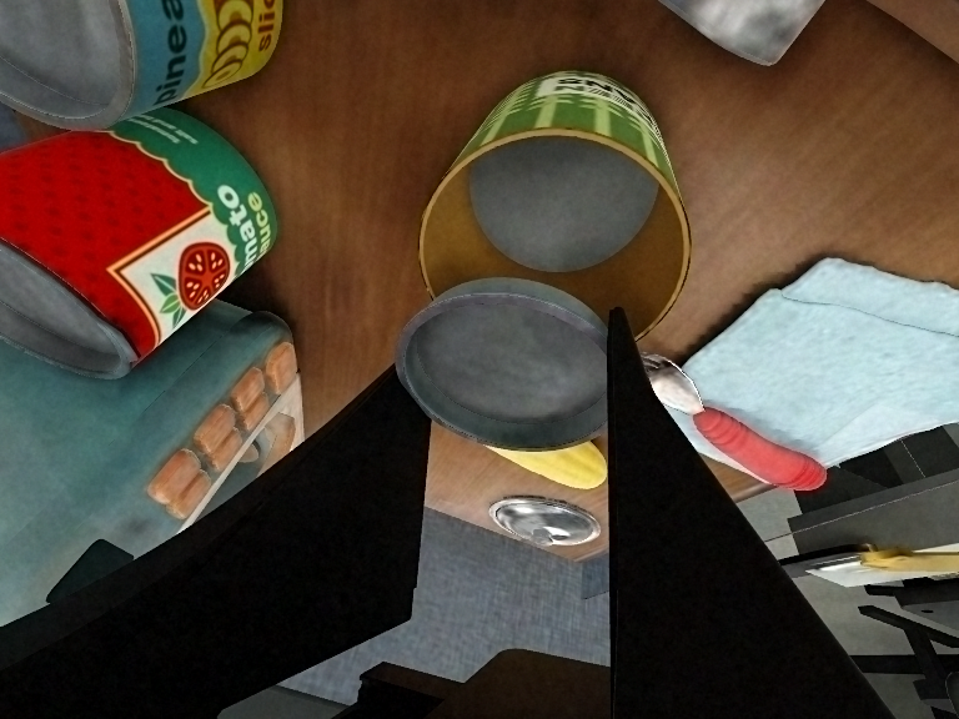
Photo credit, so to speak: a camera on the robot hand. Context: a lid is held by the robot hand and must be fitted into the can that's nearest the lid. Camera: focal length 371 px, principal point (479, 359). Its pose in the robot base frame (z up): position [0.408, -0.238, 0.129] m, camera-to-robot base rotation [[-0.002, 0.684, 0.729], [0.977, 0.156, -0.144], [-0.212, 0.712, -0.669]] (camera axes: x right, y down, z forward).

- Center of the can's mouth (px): (542, 275)
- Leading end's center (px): (511, 361)
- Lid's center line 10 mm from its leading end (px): (505, 387)
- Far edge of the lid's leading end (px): (501, 417)
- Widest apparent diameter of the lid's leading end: 203 px
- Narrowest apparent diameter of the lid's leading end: 141 px
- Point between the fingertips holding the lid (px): (503, 337)
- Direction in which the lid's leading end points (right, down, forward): [0.21, -0.71, 0.67]
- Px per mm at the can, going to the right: 4.2
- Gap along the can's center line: 2.8 mm
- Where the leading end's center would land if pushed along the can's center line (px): (512, 354)
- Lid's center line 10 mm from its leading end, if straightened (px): (505, 387)
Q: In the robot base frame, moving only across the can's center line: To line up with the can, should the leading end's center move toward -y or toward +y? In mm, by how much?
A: 5.4 mm +y
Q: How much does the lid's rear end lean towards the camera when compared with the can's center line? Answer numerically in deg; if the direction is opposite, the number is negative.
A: 0
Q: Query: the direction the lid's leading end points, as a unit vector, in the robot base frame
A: [0.01, 0.00, -1.00]
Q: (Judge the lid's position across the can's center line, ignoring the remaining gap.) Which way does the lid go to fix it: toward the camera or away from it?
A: Toward the camera, 29.0 mm.
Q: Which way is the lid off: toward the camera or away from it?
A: Away from the camera, 29.0 mm.
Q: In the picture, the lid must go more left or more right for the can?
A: More right
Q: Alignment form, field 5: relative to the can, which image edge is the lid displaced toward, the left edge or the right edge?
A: Left edge
